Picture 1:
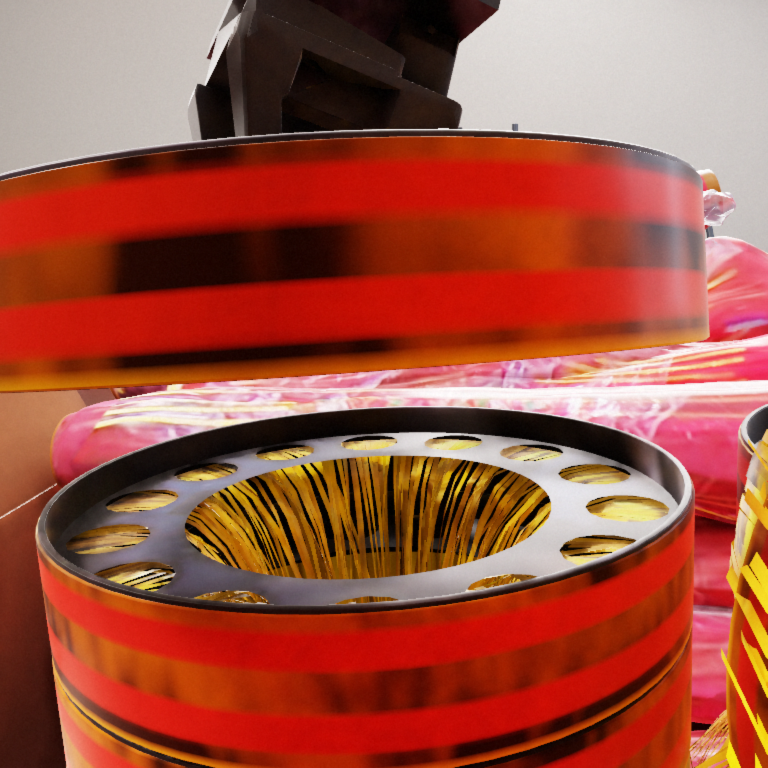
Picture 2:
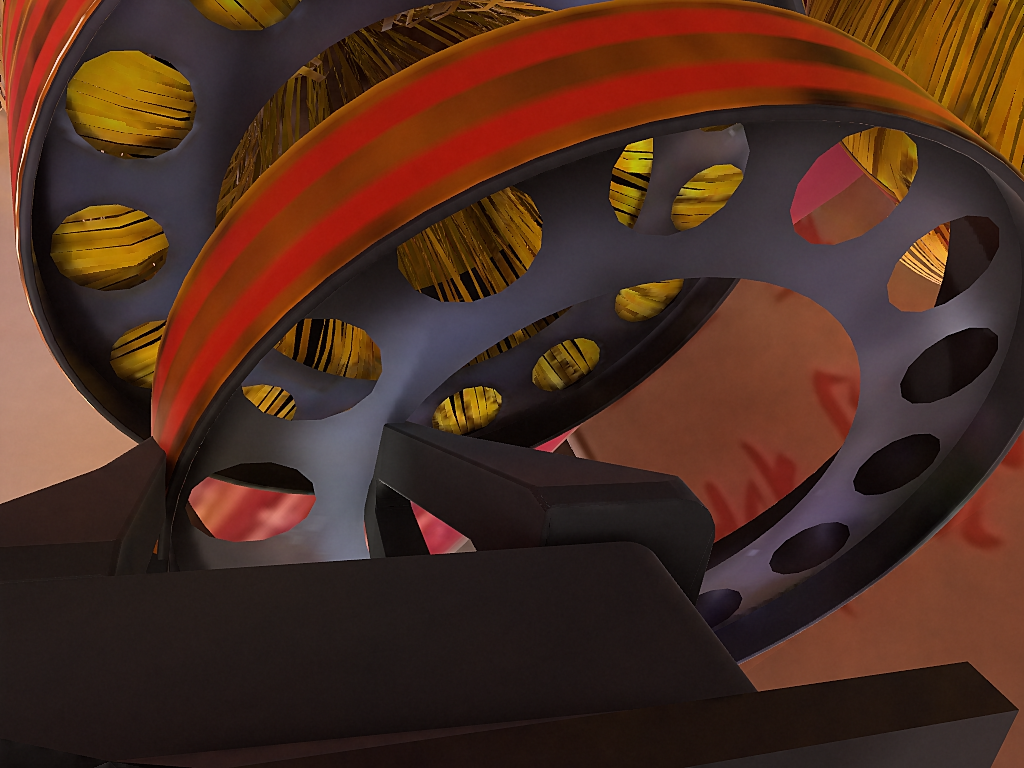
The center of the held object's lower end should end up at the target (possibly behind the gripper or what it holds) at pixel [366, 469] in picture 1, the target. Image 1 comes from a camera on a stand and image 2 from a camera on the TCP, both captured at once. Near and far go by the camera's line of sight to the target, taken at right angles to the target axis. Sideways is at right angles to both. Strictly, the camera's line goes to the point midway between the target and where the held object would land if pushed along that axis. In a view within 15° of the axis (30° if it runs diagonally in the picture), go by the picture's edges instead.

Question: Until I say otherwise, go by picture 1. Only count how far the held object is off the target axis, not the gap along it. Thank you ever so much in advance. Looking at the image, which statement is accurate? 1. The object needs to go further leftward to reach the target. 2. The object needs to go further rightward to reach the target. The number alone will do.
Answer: 2
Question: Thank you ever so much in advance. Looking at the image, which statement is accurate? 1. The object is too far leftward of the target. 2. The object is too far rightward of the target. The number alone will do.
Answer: 1
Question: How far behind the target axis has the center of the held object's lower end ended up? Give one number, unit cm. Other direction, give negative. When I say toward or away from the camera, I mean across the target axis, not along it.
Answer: -2.10
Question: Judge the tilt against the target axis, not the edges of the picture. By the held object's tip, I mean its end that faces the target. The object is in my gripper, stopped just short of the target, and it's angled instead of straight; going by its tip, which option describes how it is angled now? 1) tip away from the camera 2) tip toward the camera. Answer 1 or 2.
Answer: 2
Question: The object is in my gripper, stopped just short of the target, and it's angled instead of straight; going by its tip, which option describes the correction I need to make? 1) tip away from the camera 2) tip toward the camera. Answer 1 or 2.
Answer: 1
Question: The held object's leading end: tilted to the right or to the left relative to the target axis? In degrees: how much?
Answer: 0 degrees
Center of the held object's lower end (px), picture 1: [331, 361]
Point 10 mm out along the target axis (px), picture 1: [364, 433]
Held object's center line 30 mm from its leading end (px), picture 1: [322, 233]
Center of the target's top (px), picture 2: [465, 249]
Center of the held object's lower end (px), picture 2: [582, 399]
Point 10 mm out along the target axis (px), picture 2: [481, 280]
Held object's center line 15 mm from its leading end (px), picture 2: [607, 453]
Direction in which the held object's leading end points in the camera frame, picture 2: [-0.27, -0.70, 0.67]
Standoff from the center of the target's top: 3.33 cm
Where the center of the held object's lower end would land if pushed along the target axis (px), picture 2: [522, 293]
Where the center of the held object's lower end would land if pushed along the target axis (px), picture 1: [341, 495]
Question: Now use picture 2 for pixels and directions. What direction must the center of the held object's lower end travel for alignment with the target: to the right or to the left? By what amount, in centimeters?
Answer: Left, 0.61 cm
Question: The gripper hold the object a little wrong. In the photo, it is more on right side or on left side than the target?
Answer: Right side
